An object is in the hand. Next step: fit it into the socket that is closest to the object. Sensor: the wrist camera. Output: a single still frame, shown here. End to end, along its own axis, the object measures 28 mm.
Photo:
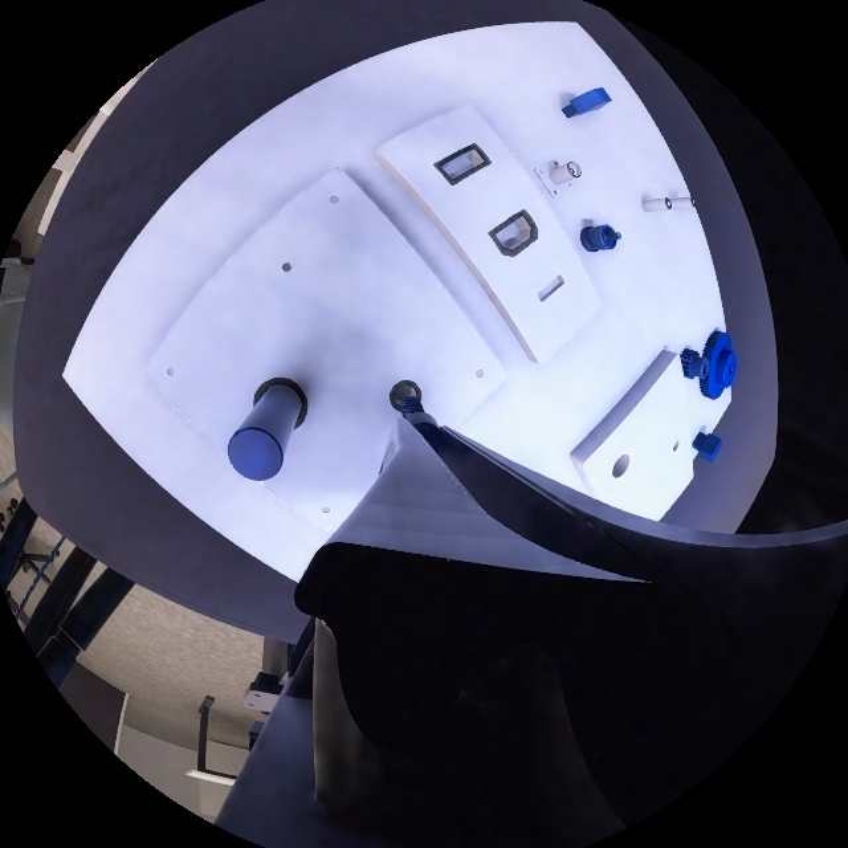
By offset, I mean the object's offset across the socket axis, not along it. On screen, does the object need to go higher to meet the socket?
Yes
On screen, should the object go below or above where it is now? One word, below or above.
above
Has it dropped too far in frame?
Yes
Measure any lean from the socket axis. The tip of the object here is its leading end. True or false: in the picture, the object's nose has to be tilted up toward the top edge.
False
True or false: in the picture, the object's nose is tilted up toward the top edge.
True
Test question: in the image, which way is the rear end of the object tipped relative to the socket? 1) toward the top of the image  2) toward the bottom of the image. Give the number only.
2
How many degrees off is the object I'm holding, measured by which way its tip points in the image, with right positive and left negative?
5.5°
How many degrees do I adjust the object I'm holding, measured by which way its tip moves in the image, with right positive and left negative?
-5.5°
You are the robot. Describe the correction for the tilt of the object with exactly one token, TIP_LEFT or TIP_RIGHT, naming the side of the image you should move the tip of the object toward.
TIP_LEFT
